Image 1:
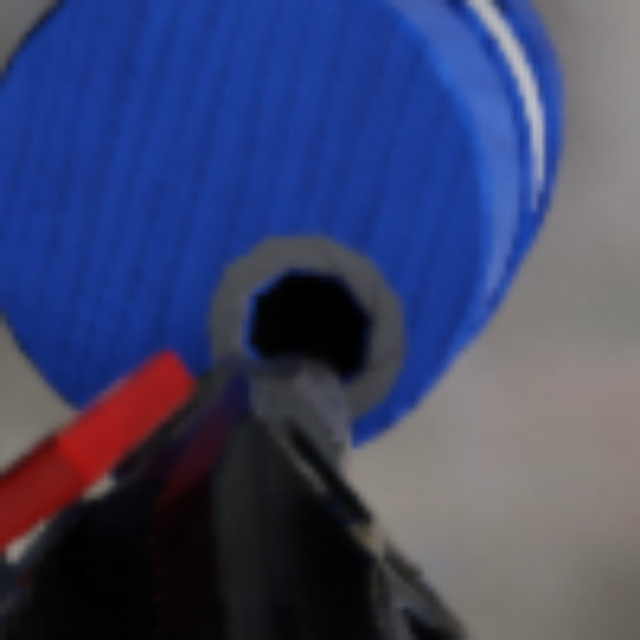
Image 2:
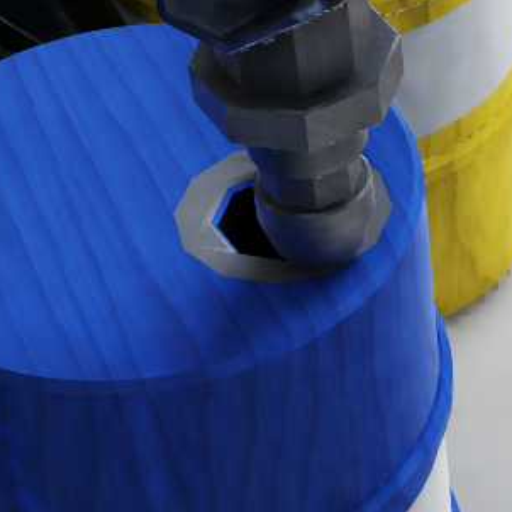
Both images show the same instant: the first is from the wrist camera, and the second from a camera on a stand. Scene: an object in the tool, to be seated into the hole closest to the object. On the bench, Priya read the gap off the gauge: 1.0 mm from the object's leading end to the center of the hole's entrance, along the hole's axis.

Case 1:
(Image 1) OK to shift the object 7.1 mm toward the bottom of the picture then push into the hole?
No. That move goes the wrong way. Shift the object 7.1 mm toward the top of the picture. Then push it straight in.
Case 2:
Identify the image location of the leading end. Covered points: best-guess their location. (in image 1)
(302, 398)
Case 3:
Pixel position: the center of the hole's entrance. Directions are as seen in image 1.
(306, 333)
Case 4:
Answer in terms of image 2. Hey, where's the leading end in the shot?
(320, 237)
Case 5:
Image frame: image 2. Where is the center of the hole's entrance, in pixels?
(283, 210)
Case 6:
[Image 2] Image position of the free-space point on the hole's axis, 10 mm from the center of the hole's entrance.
(273, 134)
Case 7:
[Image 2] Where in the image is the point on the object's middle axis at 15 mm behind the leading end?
(304, 121)
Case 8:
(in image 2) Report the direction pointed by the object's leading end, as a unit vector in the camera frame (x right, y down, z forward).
[0.05, 0.69, 0.73]
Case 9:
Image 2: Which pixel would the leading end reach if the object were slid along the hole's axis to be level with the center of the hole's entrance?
(321, 245)
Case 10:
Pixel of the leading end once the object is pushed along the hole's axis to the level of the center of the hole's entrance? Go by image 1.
(304, 395)
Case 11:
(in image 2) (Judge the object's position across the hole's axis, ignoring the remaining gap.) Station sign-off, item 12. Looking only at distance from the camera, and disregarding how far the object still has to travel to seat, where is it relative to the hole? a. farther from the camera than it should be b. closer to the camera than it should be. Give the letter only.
b
